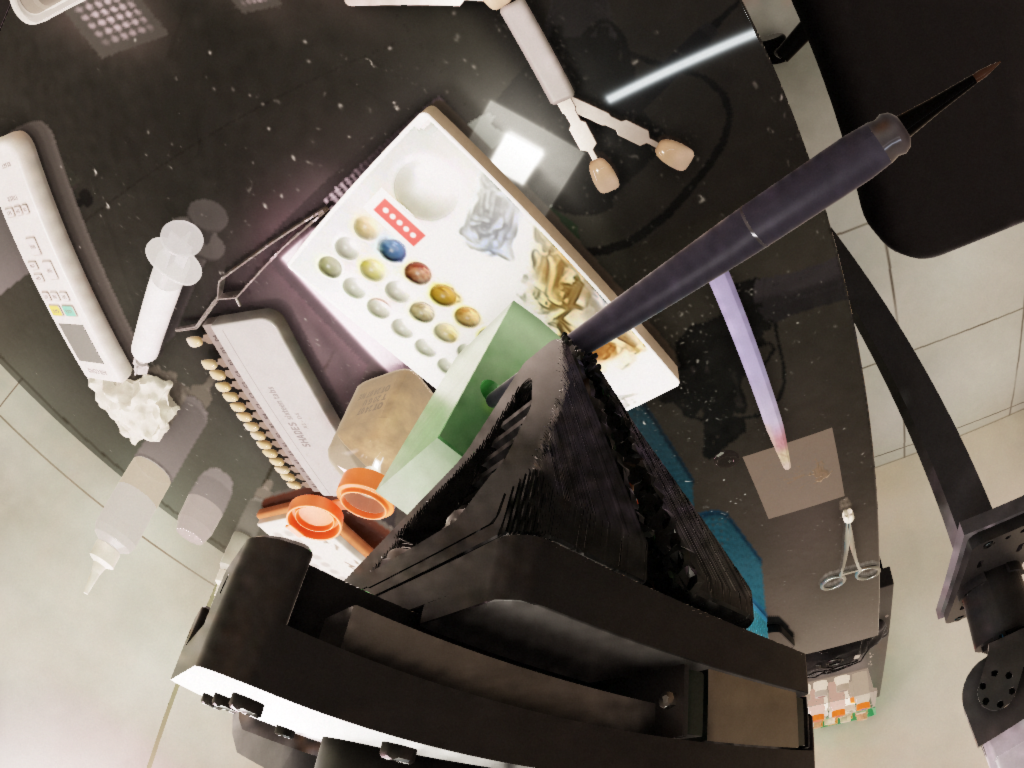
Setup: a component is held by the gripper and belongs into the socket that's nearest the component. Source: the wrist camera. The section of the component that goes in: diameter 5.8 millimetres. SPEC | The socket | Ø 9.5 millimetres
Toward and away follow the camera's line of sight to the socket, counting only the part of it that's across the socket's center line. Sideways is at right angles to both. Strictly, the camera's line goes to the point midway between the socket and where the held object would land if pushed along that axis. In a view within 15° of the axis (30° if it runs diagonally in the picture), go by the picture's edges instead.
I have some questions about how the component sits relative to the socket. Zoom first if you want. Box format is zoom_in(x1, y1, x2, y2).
zoom_in(450, 380, 550, 480)
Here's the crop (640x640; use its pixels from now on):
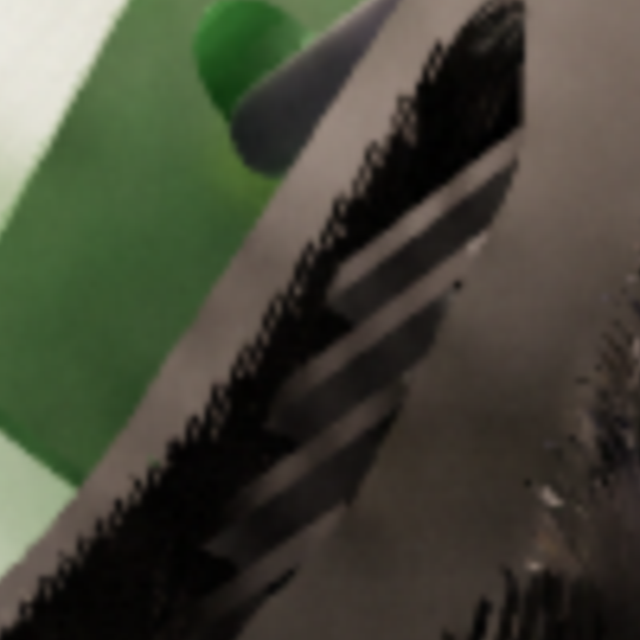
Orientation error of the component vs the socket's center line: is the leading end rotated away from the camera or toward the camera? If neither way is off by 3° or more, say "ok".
away
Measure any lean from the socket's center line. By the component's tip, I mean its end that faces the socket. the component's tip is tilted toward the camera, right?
no
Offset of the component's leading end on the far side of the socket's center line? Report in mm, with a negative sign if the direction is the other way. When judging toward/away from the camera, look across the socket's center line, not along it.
-4.8
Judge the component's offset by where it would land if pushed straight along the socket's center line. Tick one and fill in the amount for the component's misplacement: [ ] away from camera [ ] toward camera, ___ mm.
Toward camera, 4.8 mm
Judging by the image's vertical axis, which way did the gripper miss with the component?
Down
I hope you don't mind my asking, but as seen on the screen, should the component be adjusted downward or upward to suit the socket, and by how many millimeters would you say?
Upward, 1.9 mm
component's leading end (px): (258, 144)
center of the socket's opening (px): (273, 79)
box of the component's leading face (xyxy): [217, 99, 298, 189]
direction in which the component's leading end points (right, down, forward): [-0.58, 0.39, 0.72]
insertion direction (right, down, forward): [-0.61, 0.51, 0.61]
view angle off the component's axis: 41°
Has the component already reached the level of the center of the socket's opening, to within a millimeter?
yes
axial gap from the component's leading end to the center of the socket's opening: 0.6 mm
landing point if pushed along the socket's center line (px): (250, 150)
